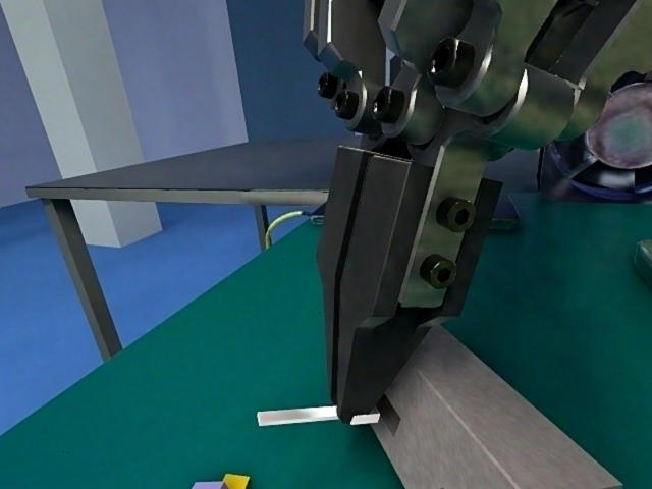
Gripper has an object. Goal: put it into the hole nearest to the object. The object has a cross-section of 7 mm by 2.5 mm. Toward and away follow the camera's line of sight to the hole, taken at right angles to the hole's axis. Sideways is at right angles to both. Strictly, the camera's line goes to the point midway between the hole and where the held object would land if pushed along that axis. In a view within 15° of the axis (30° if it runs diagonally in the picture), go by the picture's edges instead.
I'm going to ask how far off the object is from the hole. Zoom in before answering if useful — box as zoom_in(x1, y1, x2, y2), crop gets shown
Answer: zoom_in(210, 249, 450, 489)
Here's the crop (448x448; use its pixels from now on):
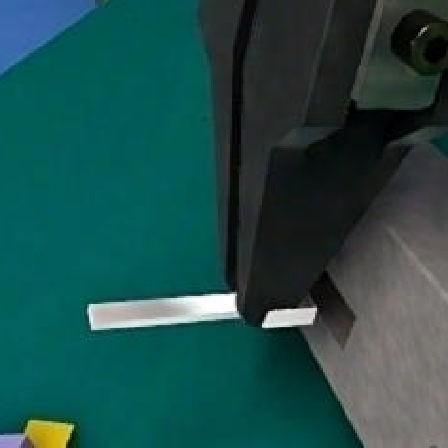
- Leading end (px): [303, 295]
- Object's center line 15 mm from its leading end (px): [196, 303]
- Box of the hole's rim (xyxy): [308, 262, 356, 352]
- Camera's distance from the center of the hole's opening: 10.0 cm
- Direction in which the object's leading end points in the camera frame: [0.93, 0.10, 0.36]
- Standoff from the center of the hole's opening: 5.1 mm
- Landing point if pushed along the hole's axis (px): [336, 294]
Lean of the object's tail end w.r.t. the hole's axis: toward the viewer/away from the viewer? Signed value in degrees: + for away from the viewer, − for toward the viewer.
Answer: +1.7
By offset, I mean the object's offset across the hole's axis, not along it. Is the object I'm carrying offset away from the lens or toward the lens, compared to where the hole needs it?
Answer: It's offset toward the lens.
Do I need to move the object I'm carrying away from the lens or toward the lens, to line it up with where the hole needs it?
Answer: I need to move it away from the lens.
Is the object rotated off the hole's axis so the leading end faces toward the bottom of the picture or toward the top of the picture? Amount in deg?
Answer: 2.2° up
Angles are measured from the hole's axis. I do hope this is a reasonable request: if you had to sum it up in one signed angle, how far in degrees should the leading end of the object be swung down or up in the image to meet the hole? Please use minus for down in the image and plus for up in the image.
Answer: -2.2°
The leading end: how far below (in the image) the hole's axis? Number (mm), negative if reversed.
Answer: -1.3
